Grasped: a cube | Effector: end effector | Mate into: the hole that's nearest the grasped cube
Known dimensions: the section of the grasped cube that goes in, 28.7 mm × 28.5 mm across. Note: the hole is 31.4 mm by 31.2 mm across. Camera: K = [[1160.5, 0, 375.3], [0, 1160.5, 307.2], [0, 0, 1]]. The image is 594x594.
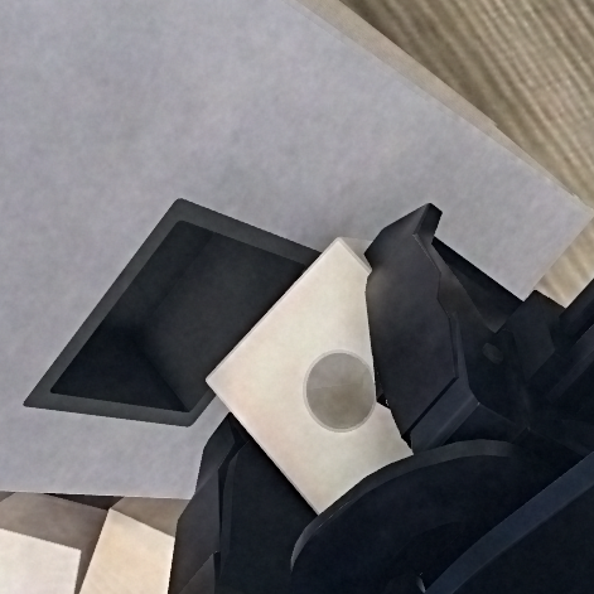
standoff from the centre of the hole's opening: 11.7 mm
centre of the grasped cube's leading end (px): (315, 307)
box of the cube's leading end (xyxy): [202, 230, 416, 379]
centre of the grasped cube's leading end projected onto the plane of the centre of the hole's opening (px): (269, 258)
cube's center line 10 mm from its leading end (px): (358, 357)
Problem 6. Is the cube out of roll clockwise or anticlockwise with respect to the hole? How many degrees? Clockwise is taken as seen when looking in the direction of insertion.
3° anticlockwise
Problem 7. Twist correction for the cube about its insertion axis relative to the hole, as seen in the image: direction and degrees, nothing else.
clockwise 3°
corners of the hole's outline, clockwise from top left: (179, 219), (307, 265), (189, 412), (47, 392)
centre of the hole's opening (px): (185, 325)
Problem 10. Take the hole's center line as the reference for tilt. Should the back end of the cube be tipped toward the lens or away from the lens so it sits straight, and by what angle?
Toward the lens, 12°
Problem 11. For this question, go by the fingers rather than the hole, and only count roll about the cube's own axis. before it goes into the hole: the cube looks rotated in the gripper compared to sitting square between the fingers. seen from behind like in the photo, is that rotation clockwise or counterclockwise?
clockwise
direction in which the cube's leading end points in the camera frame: [-0.64, -0.71, 0.29]
